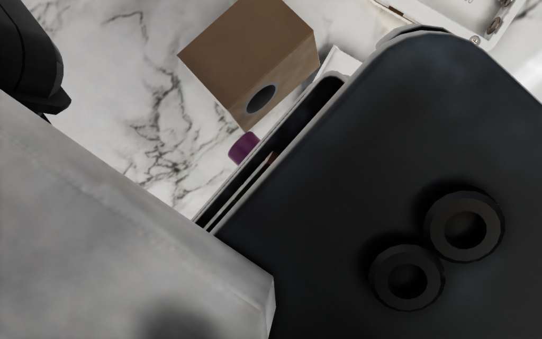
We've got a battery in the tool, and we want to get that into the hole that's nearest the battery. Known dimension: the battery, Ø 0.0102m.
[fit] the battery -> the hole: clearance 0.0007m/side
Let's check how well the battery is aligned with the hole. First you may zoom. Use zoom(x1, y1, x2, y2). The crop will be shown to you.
zoom(140, 30, 320, 210)
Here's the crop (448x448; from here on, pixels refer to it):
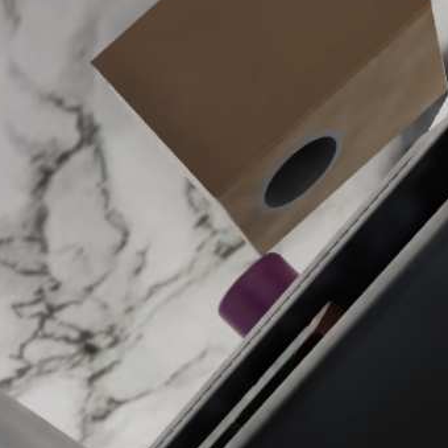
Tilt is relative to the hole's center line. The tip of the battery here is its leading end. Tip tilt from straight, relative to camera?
9° toward the camera.
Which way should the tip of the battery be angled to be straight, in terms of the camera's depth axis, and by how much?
Away from the camera, 9°
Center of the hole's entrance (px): (300, 172)
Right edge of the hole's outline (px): (335, 140)
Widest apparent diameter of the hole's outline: 95 px
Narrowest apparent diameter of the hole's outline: 36 px
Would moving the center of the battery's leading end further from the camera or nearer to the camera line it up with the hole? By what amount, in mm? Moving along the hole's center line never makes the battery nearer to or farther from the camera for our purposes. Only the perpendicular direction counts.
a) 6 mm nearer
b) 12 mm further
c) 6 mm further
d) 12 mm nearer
c
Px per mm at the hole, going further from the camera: 3.1
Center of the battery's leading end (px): (243, 280)
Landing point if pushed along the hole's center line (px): (204, 237)
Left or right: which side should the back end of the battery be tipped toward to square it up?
Left
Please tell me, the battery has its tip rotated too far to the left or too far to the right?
Too far to the left.
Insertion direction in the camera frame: [-0.65, -0.71, 0.27]
